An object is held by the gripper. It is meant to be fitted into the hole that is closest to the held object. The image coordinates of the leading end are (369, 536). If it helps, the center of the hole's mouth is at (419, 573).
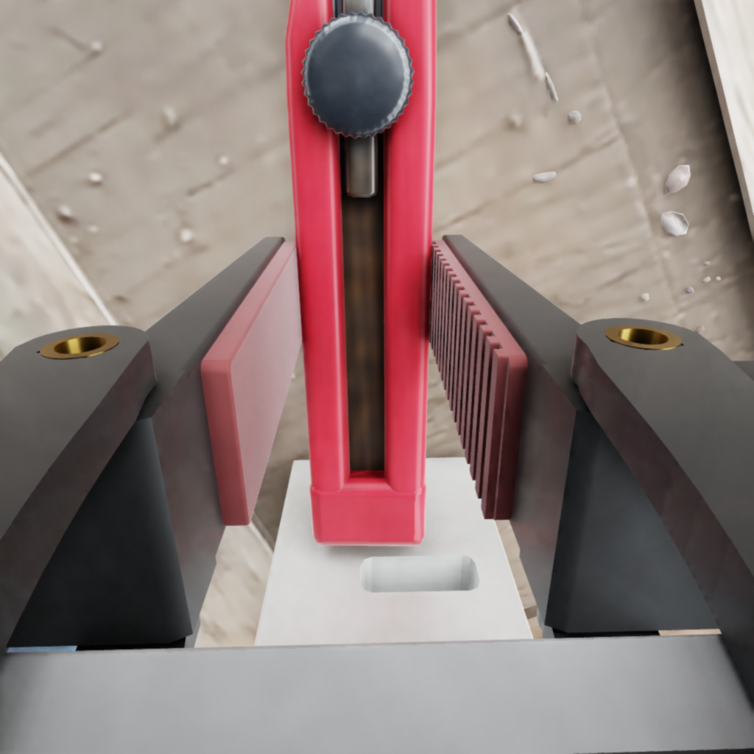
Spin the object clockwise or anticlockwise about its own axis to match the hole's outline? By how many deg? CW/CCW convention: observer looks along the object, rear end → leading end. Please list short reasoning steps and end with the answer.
Across its leading end, its midline runs from (316, 535) to (422, 536)
Matched to the hole, that would run from (316, 537) to (422, 535)
So it's rolled about 2° clockwise
Final answer: 2° anticlockwise
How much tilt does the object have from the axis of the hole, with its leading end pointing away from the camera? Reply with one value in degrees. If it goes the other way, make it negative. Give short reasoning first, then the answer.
Leading end at (369, 536)
50 mm back along its center line: (365, 362)
If it were straight, that would be at (366, 363)
The difference has a component of 1.5 px further from the camera
At about 1.68 px/mm, that's 1.5 / 1.68 = 0.9 mm
Its rear end leans asin(0.9 / 50) = 1° that way, so its leading end points nearer to the camera
Final answer: -1
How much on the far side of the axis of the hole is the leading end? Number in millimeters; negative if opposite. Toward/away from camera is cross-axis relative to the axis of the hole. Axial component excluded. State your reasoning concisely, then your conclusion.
Leading end at (369, 536), hole at (419, 573)
Gap along the axis ≈ 5.6 mm
Pushed straight in, it lands at (369, 552)
Its miss has a component of 19.8 px further from the camera
Scale that way ≈ 2.67 px/mm
Offset = 19.8 / 2.67 = 7.4 mm
Final answer: 7.4
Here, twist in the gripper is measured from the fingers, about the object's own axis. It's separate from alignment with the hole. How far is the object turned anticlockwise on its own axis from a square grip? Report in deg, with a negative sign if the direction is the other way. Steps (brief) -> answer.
Across its leading end, its midline runs from (316, 535) to (422, 536)
Square in the fingers, that would run from (316, 537) to (422, 534)
So it's rolled about 3° clockwise
Final answer: -3
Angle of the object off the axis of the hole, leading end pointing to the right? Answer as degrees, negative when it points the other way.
0
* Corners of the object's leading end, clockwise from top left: (318, 523), (421, 524), (423, 549), (313, 548)
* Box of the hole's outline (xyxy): [360, 554, 482, 592]
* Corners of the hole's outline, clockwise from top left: (360, 557), (473, 554), (482, 590), (360, 592)
